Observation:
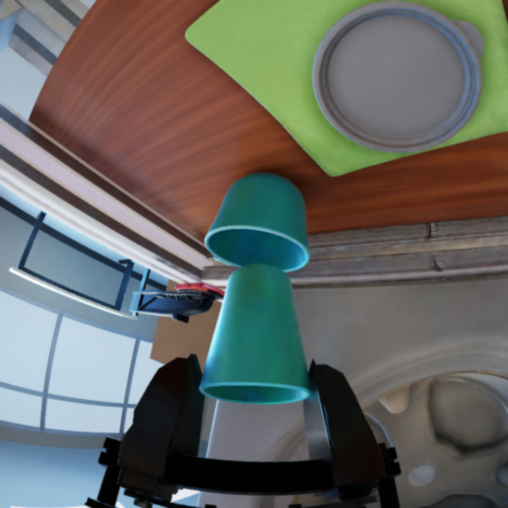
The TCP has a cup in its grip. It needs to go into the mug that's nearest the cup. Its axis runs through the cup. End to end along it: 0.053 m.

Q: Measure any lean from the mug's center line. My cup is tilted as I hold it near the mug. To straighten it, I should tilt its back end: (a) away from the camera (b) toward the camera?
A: a
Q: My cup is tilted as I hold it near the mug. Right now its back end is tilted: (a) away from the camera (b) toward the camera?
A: b
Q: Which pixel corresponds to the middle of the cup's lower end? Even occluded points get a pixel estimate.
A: (259, 283)
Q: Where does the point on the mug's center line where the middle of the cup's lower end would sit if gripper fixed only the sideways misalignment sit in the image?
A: (250, 287)
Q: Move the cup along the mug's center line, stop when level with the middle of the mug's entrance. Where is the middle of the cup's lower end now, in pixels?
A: (265, 246)
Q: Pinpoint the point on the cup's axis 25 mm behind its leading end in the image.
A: (257, 330)
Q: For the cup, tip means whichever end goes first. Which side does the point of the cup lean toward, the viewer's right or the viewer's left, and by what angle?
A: The viewer's left, 5.8°
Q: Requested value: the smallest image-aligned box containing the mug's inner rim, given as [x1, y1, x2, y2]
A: [207, 229, 306, 271]
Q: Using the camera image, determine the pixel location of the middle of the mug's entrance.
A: (256, 254)
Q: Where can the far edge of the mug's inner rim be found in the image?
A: (254, 270)
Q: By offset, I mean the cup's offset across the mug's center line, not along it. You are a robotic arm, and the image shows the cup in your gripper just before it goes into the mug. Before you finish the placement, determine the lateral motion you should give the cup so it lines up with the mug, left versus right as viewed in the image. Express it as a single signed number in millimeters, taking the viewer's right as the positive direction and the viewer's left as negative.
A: -4 mm
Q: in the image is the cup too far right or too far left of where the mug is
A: too far right
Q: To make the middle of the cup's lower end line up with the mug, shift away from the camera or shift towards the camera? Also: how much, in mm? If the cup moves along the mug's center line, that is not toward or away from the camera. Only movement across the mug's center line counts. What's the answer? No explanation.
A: 12 mm away
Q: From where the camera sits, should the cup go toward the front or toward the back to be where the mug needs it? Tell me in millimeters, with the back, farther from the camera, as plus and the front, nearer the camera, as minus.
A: +12 mm
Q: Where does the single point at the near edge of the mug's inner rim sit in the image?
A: (259, 230)
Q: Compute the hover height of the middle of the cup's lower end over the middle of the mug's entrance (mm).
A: 19
